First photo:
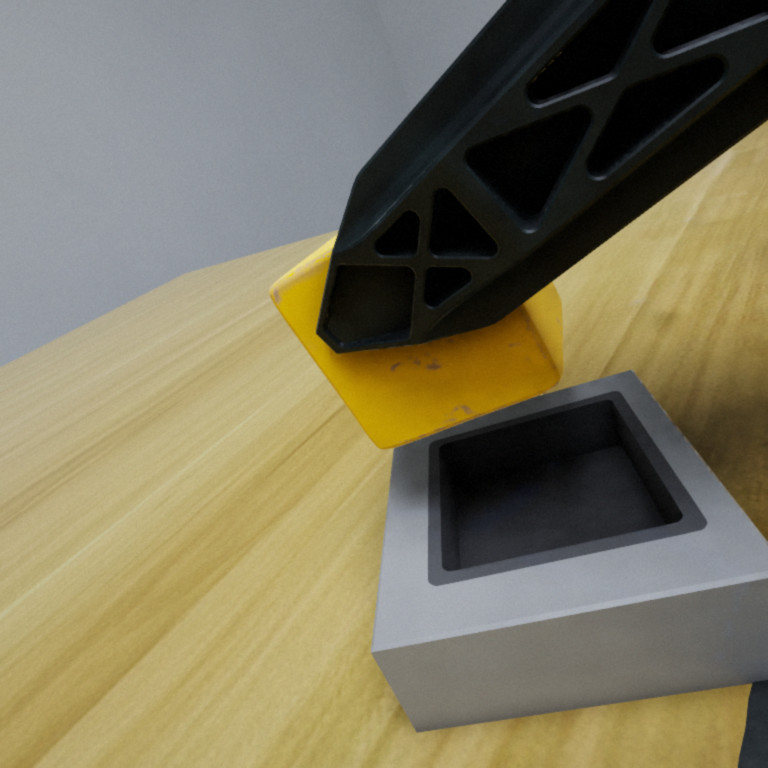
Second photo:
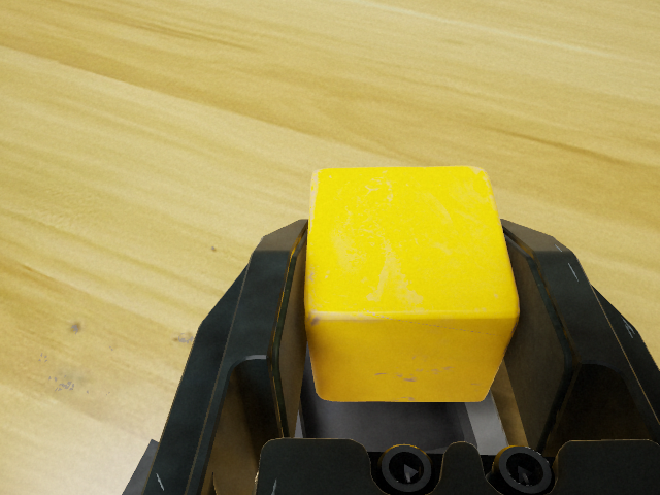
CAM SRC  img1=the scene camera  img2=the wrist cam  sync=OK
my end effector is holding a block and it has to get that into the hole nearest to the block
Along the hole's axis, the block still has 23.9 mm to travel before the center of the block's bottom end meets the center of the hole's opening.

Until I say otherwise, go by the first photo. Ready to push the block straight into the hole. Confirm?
Not yet. Swing the block's top 11 degrees right and 3 degrees towards the camera, pivoting on its bottom. Twist it 11 degrees counterclockwise, as seen from its top. Move the block 5.5 mm right and 8.2 mm towards the camera. Then push it straight in.
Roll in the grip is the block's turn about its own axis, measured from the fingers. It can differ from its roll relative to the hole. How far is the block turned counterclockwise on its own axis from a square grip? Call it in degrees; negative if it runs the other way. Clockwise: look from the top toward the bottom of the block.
1
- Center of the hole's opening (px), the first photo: (536, 475)
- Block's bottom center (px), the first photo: (476, 375)
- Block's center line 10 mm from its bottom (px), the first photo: (454, 337)
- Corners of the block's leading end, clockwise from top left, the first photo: (419, 366), (563, 302), (567, 388), (377, 457)
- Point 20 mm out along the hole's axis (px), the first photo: (512, 399)
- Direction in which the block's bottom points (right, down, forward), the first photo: [0.53, 0.79, 0.30]
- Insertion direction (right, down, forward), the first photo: [0.36, 0.84, 0.40]
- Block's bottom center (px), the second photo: (395, 330)
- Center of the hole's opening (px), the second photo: (370, 380)
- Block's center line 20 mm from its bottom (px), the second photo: (399, 287)
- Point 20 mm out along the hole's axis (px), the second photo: (370, 362)
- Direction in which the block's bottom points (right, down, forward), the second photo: [0.05, 0.63, 0.78]
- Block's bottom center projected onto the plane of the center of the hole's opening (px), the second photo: (391, 355)
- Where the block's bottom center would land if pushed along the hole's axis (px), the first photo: (506, 460)
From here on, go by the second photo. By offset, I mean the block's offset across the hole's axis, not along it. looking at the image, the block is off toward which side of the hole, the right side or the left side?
the right side
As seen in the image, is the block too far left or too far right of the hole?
Too far right
